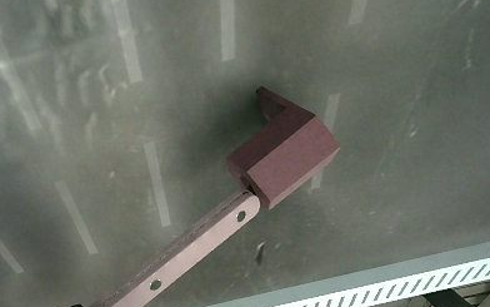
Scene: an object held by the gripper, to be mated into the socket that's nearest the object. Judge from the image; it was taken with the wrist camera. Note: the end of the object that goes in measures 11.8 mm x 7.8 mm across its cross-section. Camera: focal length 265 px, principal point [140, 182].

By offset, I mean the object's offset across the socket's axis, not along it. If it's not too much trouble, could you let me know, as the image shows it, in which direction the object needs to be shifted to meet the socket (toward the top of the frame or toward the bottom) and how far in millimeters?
Toward the top of the frame, 6.2 mm
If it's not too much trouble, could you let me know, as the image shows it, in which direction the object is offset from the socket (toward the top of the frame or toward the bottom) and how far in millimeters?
Toward the bottom of the frame, 6.2 mm
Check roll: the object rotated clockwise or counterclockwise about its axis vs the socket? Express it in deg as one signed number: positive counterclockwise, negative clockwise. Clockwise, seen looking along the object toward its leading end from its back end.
-2
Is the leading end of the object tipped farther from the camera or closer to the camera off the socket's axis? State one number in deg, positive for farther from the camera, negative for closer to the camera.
15
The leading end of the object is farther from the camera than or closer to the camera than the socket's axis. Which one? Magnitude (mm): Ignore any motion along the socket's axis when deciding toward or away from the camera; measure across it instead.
Unclear from this view: probably between 14.0 mm closer and 3.0 mm closer. I'd look again from closer, or from another side.
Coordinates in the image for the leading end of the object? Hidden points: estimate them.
[253, 197]
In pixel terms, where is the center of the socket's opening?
[246, 184]
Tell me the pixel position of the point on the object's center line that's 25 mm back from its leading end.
[210, 231]
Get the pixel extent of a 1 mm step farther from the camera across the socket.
0.5
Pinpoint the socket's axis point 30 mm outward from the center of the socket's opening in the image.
[197, 224]
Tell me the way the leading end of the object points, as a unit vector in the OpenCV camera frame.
[0.80, -0.57, 0.17]
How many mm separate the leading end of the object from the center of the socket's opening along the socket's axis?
3.5 mm
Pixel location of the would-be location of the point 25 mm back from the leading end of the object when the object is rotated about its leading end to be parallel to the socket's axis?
[209, 232]
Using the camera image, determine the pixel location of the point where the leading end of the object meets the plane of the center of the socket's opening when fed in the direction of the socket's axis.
[259, 192]
